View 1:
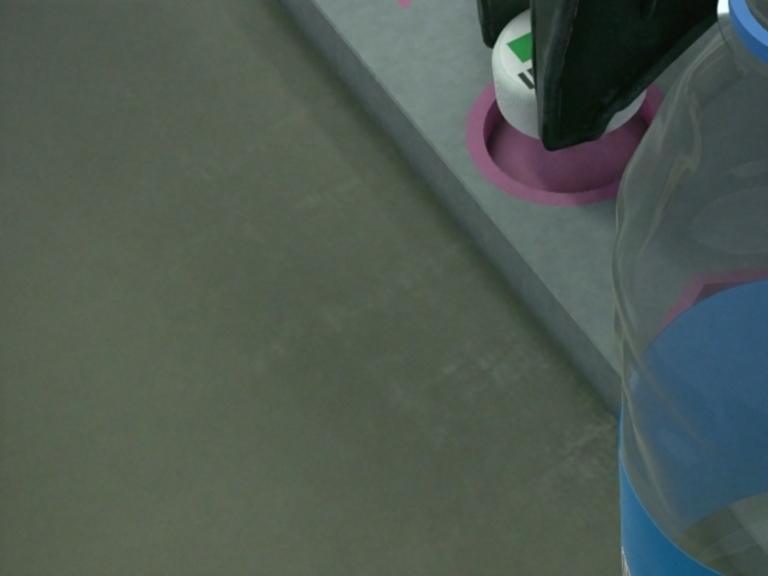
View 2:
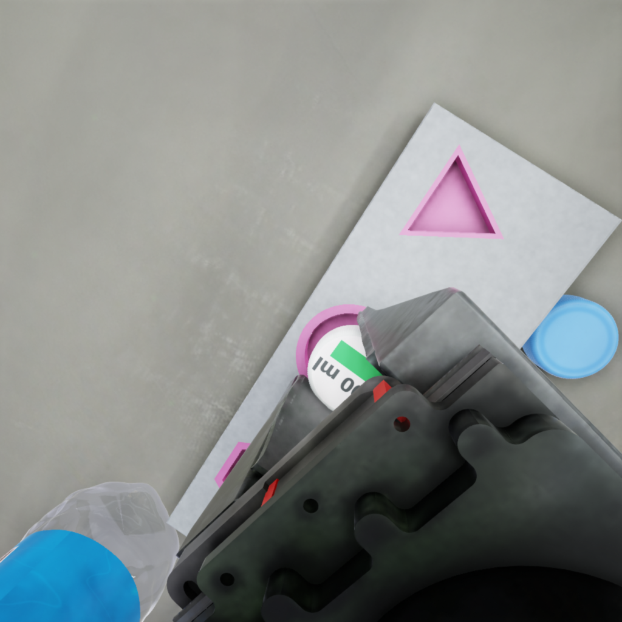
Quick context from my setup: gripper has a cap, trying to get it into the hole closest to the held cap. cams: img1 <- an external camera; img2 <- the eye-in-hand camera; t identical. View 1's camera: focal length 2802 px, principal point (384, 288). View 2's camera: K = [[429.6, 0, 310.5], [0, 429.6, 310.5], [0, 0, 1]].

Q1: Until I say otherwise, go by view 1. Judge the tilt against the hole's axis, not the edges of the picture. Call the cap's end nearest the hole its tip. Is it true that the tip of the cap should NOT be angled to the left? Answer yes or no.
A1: no
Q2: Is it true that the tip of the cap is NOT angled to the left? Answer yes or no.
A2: yes
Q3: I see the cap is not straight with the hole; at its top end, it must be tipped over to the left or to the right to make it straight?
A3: It must be tipped to the right.
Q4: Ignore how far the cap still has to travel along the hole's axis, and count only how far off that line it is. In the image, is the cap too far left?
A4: No
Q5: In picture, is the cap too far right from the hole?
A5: Yes
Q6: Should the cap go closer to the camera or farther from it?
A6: Closer
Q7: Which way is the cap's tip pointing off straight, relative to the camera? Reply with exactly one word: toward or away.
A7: toward
